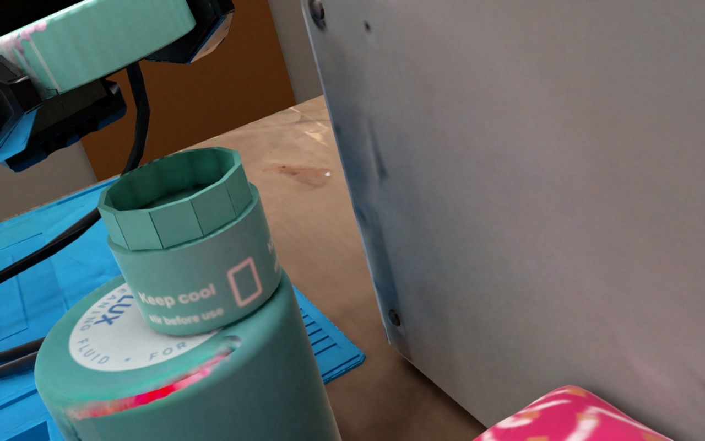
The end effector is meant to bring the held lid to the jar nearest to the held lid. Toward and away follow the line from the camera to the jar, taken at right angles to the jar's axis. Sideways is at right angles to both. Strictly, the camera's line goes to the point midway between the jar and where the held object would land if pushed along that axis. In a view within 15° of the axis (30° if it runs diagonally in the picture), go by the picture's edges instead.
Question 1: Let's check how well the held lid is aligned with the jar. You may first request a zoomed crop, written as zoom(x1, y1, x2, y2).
zoom(0, 0, 350, 350)
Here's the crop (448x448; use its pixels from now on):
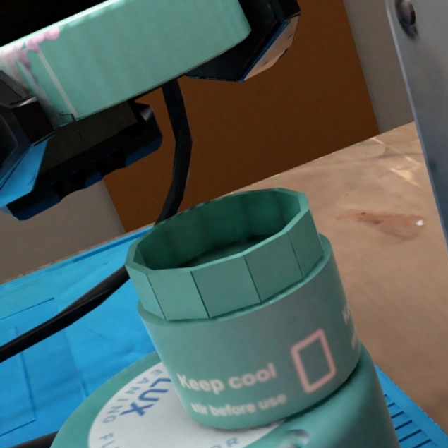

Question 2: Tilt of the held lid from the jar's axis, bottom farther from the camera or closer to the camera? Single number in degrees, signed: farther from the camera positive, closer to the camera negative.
-4.5

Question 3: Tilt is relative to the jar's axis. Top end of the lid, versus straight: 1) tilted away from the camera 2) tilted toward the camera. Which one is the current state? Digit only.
1

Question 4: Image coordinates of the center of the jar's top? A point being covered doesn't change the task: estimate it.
[217, 227]

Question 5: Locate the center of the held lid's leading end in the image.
[140, 80]

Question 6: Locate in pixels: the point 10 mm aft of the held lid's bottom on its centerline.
[107, 18]

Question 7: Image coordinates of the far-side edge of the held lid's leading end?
[138, 70]

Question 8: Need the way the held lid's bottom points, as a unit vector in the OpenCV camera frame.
[0.36, 0.84, 0.40]

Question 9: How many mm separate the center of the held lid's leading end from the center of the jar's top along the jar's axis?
27.1 mm

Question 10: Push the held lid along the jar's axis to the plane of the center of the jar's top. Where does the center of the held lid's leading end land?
[201, 235]
